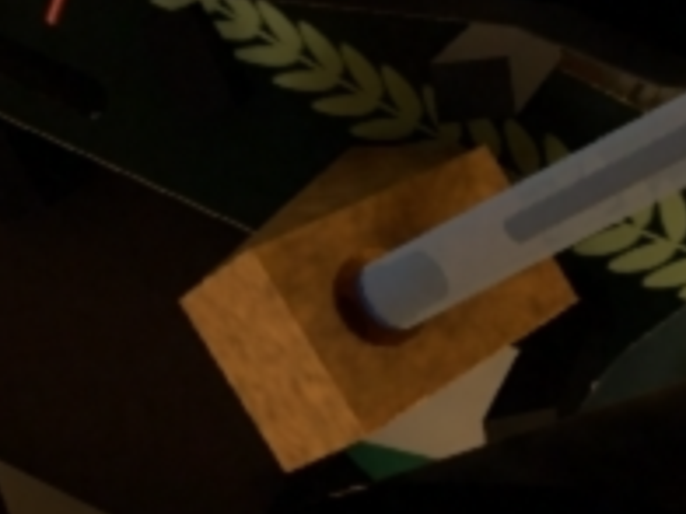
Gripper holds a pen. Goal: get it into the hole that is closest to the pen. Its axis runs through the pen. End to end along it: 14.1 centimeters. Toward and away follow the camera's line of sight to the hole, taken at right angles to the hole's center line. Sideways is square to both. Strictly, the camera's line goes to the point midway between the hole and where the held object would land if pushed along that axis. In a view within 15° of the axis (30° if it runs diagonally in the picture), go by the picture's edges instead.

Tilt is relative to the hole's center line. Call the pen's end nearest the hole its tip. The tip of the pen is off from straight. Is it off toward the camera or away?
toward
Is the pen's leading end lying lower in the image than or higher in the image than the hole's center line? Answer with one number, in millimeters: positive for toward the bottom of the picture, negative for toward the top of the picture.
0
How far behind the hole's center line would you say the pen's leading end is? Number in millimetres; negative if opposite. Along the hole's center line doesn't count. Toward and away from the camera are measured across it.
-2
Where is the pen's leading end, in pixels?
(378, 300)
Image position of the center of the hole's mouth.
(382, 297)
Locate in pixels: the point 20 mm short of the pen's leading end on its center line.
(491, 241)
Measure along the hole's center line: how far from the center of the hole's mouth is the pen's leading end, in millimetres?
3 mm
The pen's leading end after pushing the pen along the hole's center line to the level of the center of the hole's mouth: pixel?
(367, 306)
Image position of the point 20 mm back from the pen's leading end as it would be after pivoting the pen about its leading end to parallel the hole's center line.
(454, 256)
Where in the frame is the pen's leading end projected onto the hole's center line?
(393, 290)
